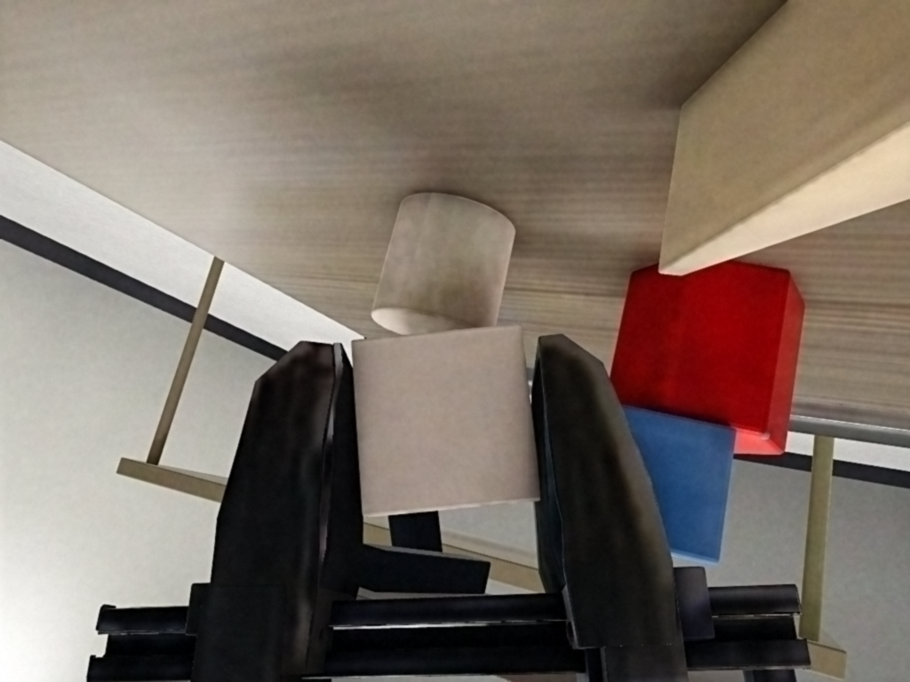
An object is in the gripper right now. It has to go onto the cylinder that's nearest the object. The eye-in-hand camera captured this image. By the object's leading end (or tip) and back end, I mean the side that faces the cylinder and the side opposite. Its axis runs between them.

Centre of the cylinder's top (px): (430, 330)
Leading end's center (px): (444, 365)
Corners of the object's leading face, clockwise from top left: (349, 339), (522, 322), (506, 382), (392, 394)
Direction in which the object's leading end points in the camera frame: [-0.09, -0.97, 0.22]
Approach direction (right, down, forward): [0.23, -0.95, 0.23]
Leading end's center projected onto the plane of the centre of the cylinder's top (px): (456, 314)
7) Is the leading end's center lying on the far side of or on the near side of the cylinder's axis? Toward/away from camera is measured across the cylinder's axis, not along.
Near side
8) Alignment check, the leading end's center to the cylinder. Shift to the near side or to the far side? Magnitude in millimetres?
20.6 mm to the far side
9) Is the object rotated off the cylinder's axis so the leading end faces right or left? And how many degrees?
18° left
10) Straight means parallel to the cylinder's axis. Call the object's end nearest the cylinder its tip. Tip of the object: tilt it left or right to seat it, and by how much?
Right by 18°
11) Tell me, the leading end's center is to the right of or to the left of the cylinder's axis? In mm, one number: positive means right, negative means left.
4.8
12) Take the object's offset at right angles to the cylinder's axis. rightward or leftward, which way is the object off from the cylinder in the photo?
rightward
